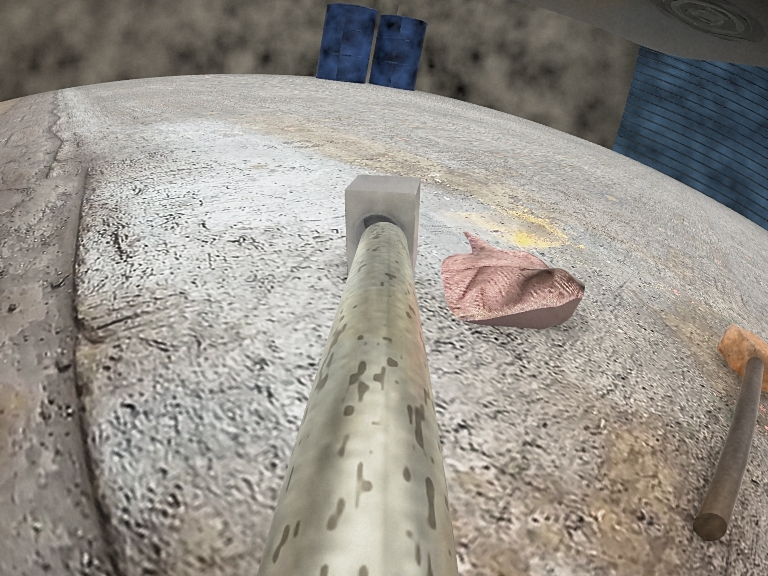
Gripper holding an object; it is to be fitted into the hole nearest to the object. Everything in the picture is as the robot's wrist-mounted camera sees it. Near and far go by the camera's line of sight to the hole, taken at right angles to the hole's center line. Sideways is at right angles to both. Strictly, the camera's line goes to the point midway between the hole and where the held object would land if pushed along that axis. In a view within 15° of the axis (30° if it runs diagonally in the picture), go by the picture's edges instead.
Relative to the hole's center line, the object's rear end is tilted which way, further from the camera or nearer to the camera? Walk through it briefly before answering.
Leading end at (383, 245)
50 mm back along its center line: (381, 265)
If it were straight, that would be at (370, 278)
The difference has a component of 16.0 px nearer to the camera
At about 1.45 px/mm, that's 16.0 / 1.45 = 11.0 mm
Its rear end leans asin(11.0 / 50) = 13° that way, so its leading end points further from the camera
Answer: nearer
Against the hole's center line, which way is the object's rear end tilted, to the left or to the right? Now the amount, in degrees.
right, 4°
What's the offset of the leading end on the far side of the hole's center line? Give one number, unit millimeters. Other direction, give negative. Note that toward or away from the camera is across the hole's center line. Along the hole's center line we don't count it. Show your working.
Leading end at (383, 245), hole at (377, 236)
Gap along the axis ≈ 18.9 mm
Pushed straight in, it lands at (387, 235)
Its miss has a component of 4.6 px nearer to the camera
Scale that way ≈ 1.19 px/mm
Offset = 4.6 / 1.19 = 3.9 mm
Answer: -3.9
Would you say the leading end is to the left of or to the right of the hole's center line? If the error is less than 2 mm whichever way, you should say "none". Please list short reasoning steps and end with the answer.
Leading end at (383, 245), hole at (377, 236)
Gap along the axis ≈ 18.9 mm
Pushed straight in, it lands at (387, 235)
Its miss has a component of 8.6 px to the right
Scale that way ≈ 1.31 px/mm
Offset = 8.6 / 1.31 = 6.6 mm
Answer: right
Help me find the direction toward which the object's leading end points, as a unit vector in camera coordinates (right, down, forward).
[0.02, -0.34, 0.94]
